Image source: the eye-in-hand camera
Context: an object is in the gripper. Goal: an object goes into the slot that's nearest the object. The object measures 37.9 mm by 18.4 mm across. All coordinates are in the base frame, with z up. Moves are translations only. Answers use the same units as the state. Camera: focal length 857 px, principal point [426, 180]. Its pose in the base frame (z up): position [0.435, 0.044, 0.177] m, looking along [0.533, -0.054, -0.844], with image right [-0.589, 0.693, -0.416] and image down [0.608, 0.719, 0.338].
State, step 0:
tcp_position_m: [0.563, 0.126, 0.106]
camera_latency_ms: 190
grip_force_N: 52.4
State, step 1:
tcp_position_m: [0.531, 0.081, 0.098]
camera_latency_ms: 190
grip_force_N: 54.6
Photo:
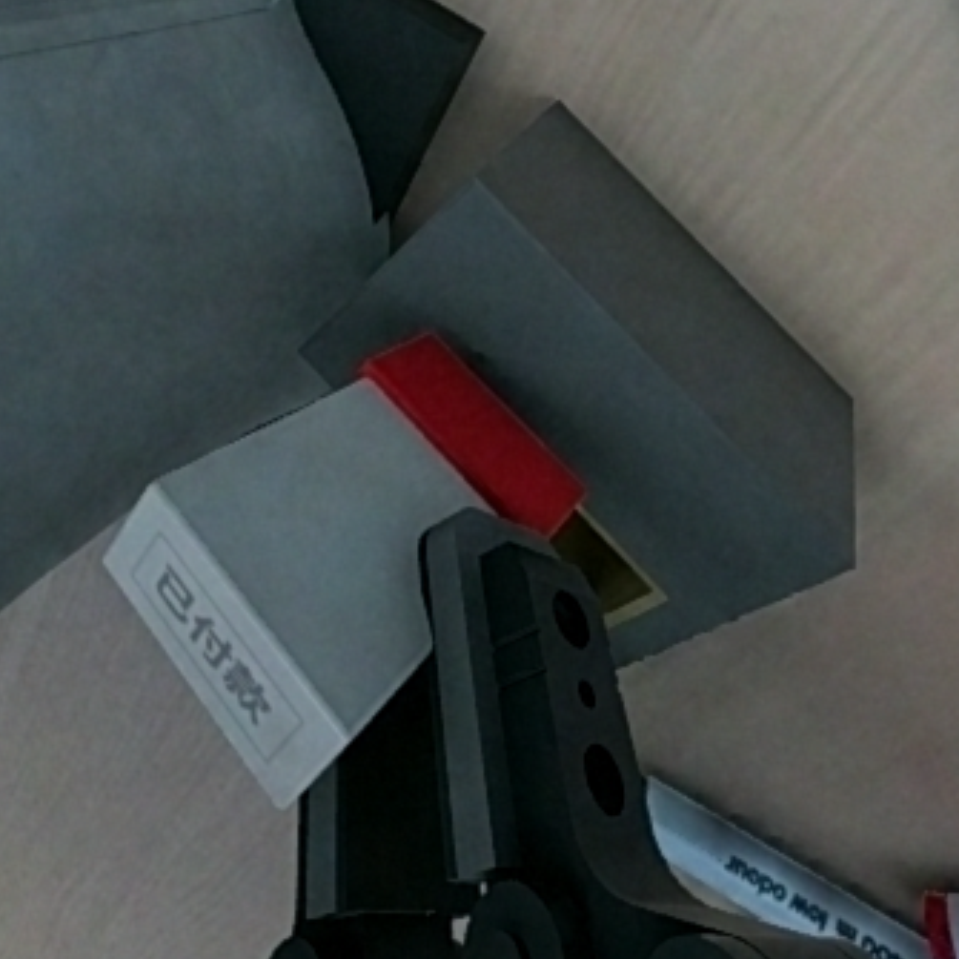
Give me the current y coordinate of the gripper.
0.081
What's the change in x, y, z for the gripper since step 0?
[-0.032, -0.045, -0.008]
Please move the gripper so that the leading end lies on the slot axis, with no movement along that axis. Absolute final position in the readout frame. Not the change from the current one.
[0.544, 0.106, 0.098]
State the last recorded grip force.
54.6 N
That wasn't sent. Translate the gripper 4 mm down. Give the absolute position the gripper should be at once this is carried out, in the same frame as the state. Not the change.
[0.531, 0.081, 0.094]
